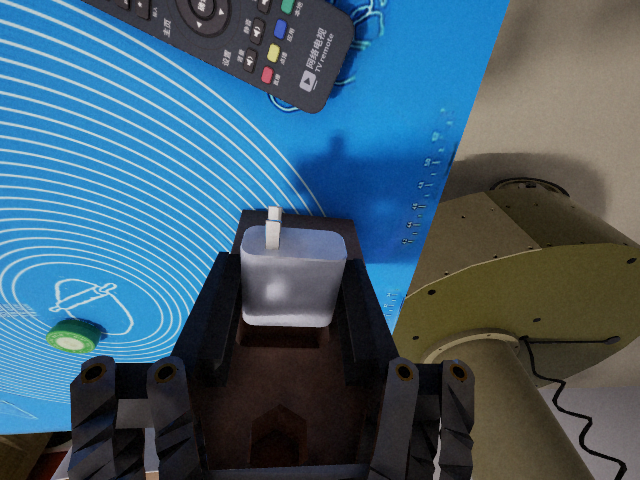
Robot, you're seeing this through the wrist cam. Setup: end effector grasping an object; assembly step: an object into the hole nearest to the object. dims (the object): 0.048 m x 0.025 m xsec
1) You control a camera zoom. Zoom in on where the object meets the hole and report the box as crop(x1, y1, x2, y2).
crop(120, 160, 360, 400)
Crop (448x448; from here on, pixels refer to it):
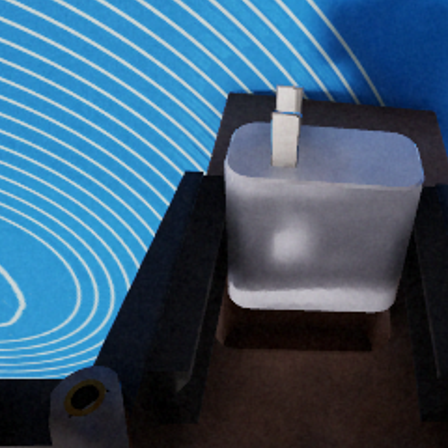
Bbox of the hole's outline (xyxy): [208, 267, 393, 352]

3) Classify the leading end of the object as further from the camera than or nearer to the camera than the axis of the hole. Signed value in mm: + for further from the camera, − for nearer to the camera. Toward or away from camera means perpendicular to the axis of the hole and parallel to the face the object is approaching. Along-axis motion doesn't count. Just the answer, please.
10.0

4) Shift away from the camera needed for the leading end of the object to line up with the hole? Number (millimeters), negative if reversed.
-10.0

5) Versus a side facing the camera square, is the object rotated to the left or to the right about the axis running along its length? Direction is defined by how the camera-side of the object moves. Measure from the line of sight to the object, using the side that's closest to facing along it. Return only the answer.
Right
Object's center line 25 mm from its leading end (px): (321, 213)
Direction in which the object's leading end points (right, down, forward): [-0.13, 0.82, 0.56]
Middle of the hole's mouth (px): (305, 308)
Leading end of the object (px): (314, 276)
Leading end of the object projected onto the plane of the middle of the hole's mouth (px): (313, 279)

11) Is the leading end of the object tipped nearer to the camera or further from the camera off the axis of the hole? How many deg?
Nearer, 4.3°

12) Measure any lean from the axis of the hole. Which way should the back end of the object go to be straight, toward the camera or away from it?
Toward the camera, by 4.3°.
